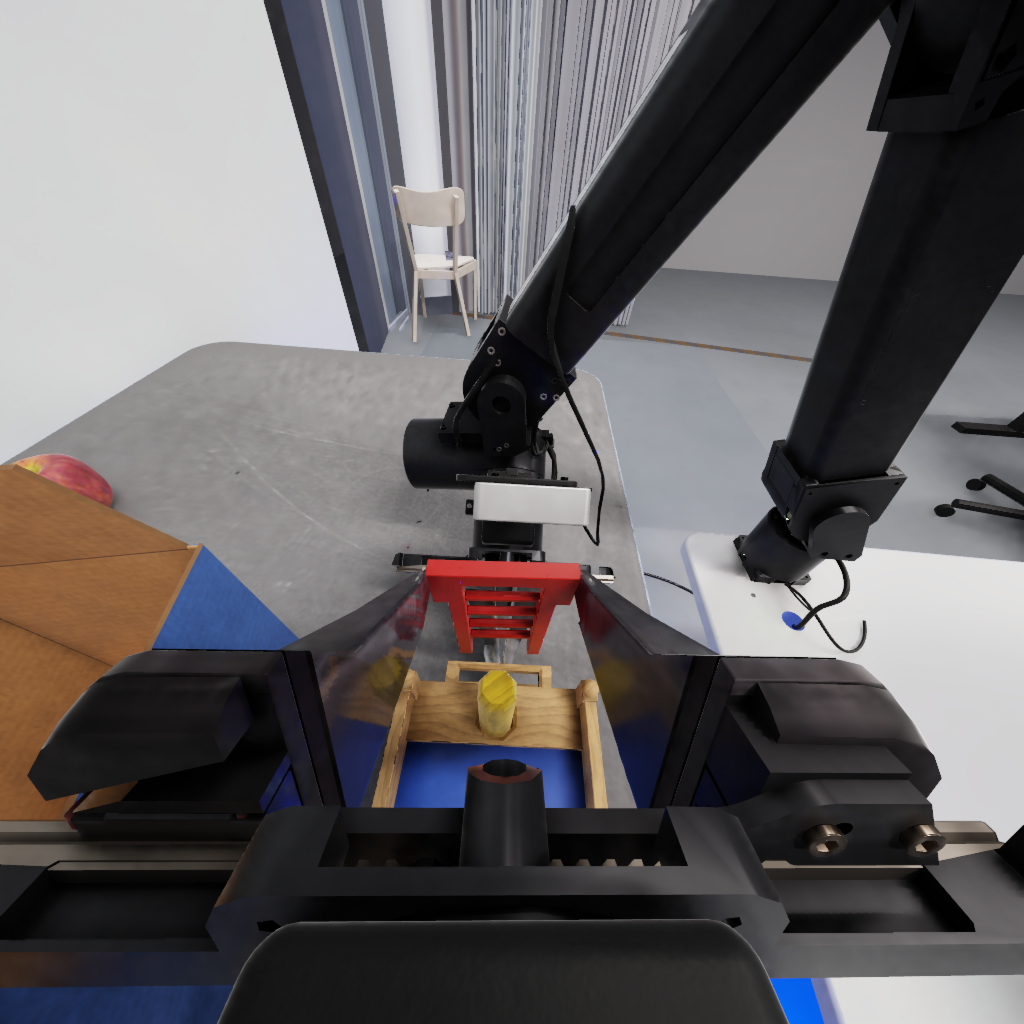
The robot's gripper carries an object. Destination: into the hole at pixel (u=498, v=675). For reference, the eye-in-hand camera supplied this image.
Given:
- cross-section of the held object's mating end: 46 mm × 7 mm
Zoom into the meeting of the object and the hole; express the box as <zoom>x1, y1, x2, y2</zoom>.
<zoom>410, 500, 610, 700</zoom>
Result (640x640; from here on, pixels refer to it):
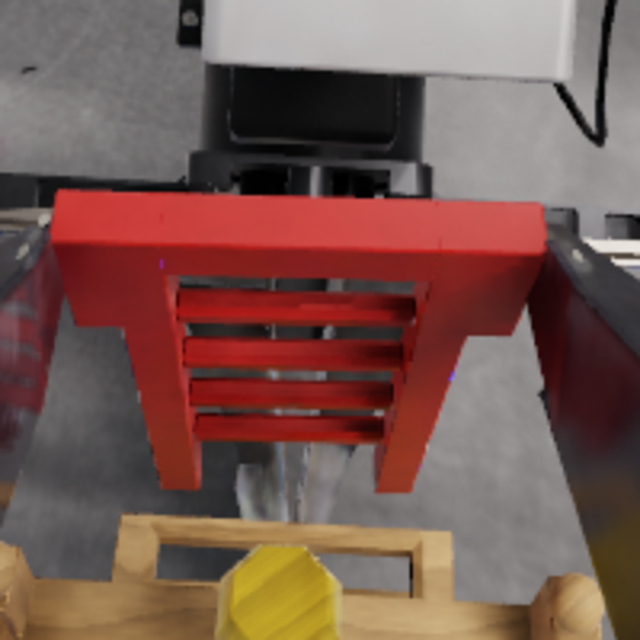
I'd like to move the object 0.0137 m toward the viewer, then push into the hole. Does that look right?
Not yet. Tilt the object's top 4° away from the viewer, pivoting on its leading end. Then make that move, and slide it straight in.
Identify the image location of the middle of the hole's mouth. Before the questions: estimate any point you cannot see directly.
(284,561)
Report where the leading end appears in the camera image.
(286,480)
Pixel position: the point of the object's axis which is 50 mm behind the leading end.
(291,382)
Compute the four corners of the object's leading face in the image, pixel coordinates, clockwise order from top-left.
(171,465), (401,469), (402,495), (169,491)
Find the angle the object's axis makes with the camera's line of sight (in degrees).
16°
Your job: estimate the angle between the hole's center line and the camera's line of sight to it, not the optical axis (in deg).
17°
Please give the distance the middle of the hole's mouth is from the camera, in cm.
22.4 cm
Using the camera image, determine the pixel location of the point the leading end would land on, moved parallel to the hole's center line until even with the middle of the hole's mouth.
(286,485)
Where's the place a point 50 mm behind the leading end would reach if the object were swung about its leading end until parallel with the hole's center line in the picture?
(293,359)
